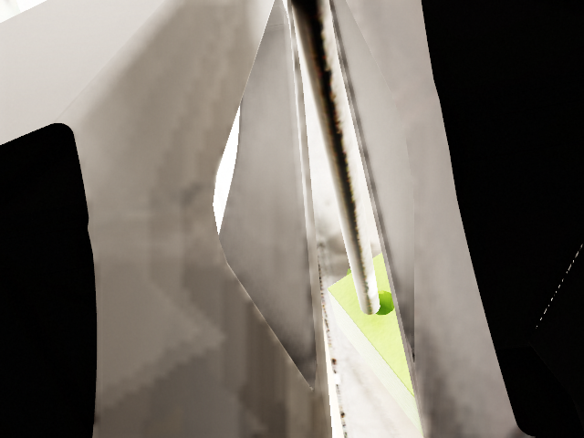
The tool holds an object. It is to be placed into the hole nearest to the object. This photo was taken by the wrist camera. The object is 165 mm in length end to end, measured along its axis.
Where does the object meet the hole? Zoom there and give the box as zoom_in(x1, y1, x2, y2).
zoom_in(330, 230, 440, 340)
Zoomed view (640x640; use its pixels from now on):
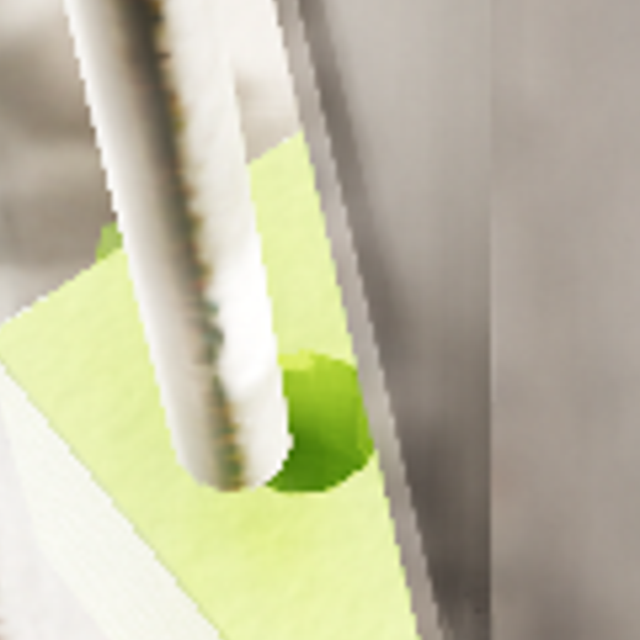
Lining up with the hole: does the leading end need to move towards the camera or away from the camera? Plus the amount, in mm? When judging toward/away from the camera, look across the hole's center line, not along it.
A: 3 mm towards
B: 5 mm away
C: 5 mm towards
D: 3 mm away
B
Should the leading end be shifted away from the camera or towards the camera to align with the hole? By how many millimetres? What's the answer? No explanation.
5 mm away
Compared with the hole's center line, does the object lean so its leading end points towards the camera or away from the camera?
Away
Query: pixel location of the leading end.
(232, 439)
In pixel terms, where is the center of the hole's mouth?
(298, 421)
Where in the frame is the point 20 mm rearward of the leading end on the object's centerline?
(204, 301)
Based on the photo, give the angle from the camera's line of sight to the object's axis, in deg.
22
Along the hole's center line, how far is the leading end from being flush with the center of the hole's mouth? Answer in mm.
8 mm
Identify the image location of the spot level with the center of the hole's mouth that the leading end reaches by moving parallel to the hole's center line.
(243, 503)
